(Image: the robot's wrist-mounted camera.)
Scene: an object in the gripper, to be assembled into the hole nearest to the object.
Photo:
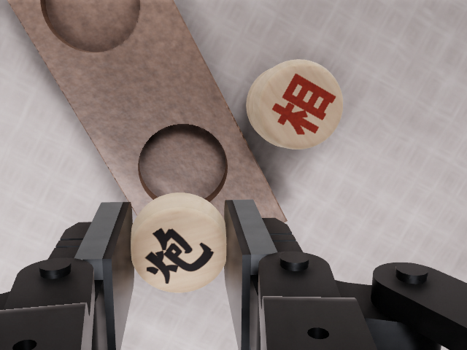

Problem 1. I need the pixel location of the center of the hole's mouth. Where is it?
(183, 168)
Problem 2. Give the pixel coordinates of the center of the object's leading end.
(179, 232)
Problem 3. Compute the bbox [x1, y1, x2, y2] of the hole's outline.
[138, 123, 227, 210]
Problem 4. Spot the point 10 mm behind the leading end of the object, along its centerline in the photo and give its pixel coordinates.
(179, 252)
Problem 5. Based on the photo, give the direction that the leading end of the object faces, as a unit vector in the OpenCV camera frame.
[-0.09, -0.38, 0.92]
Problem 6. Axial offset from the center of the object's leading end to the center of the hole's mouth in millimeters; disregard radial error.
Hard to tell from nearly end-on: about 19 to 37 mm. A side view would help.
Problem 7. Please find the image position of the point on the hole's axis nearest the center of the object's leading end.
(185, 194)
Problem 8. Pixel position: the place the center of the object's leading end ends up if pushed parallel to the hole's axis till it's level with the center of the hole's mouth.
(178, 200)
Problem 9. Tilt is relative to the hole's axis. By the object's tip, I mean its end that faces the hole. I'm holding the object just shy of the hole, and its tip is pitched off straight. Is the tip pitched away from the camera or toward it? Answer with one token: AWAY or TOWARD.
TOWARD
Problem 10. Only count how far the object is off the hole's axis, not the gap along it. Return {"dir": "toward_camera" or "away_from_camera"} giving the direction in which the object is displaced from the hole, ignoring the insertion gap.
{"dir": "away_from_camera"}
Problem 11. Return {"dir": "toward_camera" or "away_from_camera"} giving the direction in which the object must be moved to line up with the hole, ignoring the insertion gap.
{"dir": "toward_camera"}
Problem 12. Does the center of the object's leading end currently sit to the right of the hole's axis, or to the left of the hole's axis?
left
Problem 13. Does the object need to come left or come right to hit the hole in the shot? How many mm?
Right, 2.1 mm
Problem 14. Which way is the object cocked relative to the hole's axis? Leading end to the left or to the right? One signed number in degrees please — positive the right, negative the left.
1
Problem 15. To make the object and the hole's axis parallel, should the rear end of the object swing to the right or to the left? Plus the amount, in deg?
right, 1°
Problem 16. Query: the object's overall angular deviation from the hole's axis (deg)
8°
